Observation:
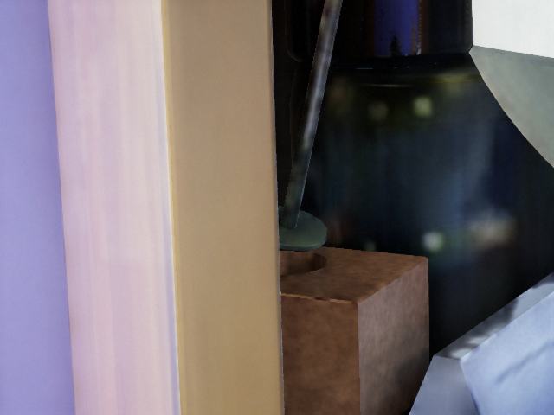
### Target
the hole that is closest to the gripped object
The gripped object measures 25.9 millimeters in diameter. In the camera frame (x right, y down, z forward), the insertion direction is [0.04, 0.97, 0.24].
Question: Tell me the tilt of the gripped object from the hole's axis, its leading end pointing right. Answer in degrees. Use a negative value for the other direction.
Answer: -12
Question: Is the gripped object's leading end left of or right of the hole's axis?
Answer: right
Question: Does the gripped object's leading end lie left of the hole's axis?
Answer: no
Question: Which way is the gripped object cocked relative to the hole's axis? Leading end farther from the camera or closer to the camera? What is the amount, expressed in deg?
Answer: farther, 15°
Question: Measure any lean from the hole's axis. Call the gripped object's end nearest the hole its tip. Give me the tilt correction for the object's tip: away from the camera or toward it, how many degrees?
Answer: Toward the camera, 15°
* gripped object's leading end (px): (287, 230)
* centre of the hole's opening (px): (283, 262)
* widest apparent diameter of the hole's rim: 90 px
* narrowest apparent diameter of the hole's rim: 24 px
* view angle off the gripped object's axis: 61°
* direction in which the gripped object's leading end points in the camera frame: [-0.17, 0.87, 0.47]
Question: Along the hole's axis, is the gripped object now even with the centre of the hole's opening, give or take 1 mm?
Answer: no
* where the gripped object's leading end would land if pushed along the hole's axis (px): (288, 261)
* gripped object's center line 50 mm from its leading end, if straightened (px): (281, 76)
